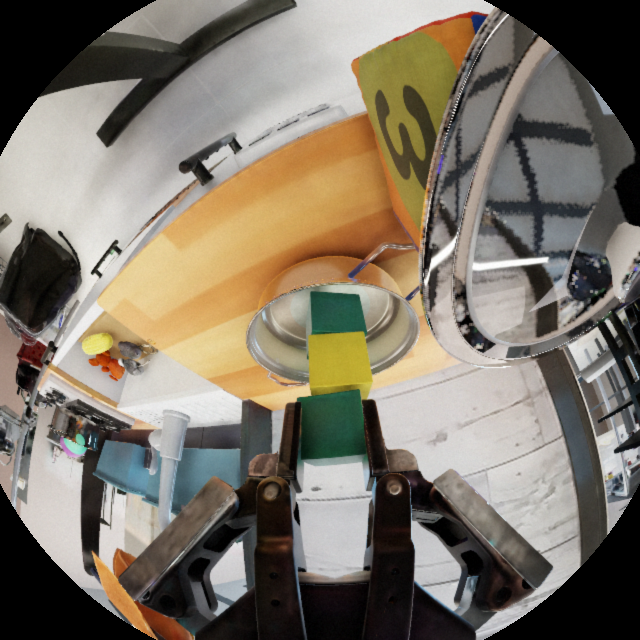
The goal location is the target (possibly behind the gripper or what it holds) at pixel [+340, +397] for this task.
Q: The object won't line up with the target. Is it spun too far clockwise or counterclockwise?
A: It's spun 11.4° too far counterclockwise.
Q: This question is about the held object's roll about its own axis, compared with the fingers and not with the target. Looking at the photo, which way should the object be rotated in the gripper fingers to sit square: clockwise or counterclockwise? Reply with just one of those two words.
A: clockwise
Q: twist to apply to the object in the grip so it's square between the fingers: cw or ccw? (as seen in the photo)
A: cw
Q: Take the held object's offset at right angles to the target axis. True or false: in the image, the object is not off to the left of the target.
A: False
